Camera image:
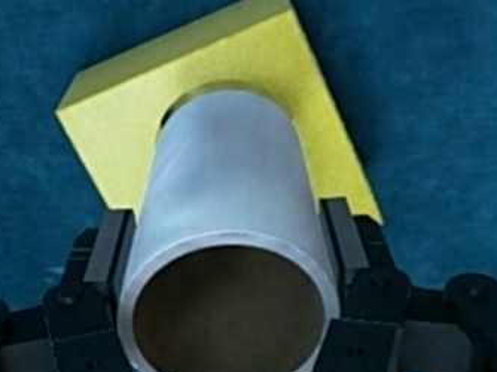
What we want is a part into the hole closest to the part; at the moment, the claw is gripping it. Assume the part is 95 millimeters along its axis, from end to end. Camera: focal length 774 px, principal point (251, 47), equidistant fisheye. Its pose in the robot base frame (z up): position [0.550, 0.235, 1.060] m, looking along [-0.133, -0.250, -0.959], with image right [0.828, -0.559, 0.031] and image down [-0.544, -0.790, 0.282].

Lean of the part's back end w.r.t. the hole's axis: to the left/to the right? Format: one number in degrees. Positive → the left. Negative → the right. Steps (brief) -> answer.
Leading end at (227, 157)
50 mm back along its center line: (228, 228)
If it were straight, that would be at (228, 235)
The difference has a component of 0.4 px to the left
At about 3.8 px/mm, that's 0.4 / 3.8 = 0.1 mm
Its back end leans asin(0.1 / 50) = 0° that way
Final answer: 0
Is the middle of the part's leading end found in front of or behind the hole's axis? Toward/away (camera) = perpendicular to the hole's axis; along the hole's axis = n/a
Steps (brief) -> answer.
Leading end at (227, 157), hole at (226, 144)
Gap along the axis ≈ 29.9 mm
Pushed straight in, it lands at (227, 122)
Its miss has a component of 21.9 px toward the viewer
Scale that way ≈ 2.55 px/mm
Offset = 21.9 / 2.55 = 8.6 mm
Final answer: in front
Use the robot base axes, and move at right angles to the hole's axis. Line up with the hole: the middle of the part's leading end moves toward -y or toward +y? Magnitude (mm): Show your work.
Move to the right ≈ -0.5 mm, along [0.82, -0.57, 0.00]
Move away from the viewer ≈ 8.6 mm, along [-0.57, -0.82, 0.00]
y: -0.5 × -0.57 + 8.6 × -0.82 = -6.8 mm
Final answer: 6.8 mm -y
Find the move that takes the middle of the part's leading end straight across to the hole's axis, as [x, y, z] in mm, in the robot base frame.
[-5.3, -6.8, 0.0]
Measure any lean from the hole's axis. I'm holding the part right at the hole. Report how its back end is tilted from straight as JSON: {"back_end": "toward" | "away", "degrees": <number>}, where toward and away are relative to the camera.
{"back_end": "toward", "degrees": 2}
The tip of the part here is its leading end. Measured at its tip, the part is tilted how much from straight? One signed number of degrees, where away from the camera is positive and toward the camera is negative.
+2°
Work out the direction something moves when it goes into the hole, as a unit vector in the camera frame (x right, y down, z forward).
[-0.03, -0.28, 0.96]
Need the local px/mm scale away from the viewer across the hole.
2.5
